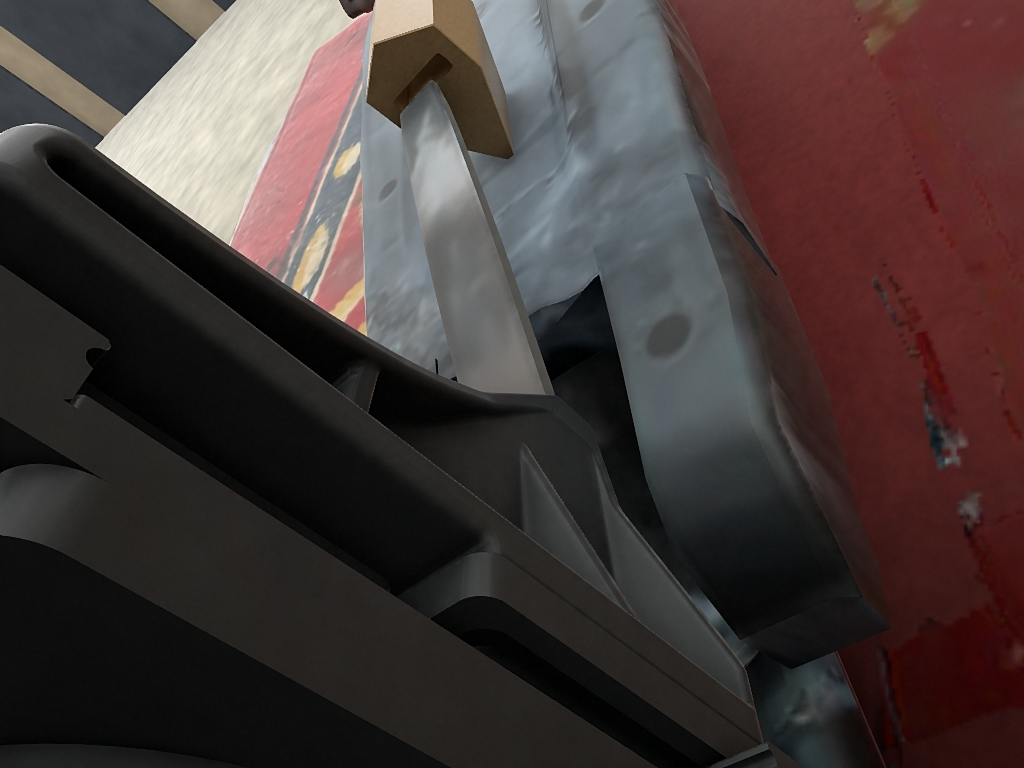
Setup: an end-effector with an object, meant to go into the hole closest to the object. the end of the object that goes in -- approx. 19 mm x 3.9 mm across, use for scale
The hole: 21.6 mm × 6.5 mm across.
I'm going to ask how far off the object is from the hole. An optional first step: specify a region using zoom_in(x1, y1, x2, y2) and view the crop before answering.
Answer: zoom_in(280, 20, 520, 260)
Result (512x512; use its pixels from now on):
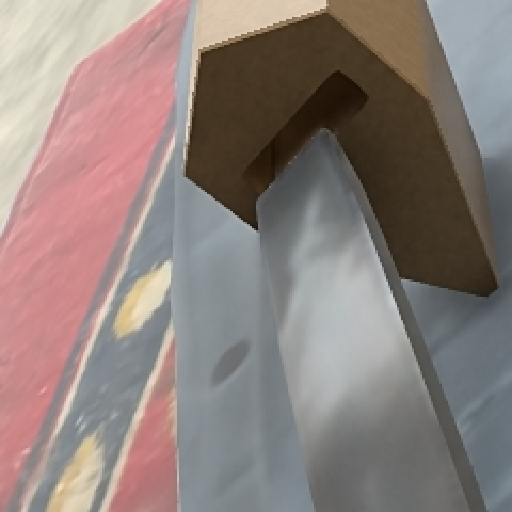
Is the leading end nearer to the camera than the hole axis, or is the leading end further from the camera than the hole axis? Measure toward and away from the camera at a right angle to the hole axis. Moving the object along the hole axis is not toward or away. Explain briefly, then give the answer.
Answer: Leading end at (294, 168), hole at (304, 137)
Gap along the axis ≈ 3.8 mm
Pushed straight in, it lands at (294, 155)
Its miss has a component of 17.5 px further from the camera
Scale that way ≈ 6.74 px/mm
Offset = 17.5 / 6.74 = 2.6 mm
=> Further
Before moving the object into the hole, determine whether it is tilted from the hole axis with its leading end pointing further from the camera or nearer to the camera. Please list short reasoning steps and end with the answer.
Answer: If it were straight, the object would be seen about 27° from end-on
It's seen about 34° from end-on
Its back end leans 34 - 27 = 7° further from the camera, so its leading end points nearer to the camera
=> Nearer
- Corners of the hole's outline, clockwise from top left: (336, 66), (372, 97), (273, 205), (238, 177)
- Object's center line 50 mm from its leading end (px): (362, 400)
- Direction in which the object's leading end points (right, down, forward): [-0.23, -0.78, 0.58]
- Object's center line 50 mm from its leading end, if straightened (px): (296, 369)
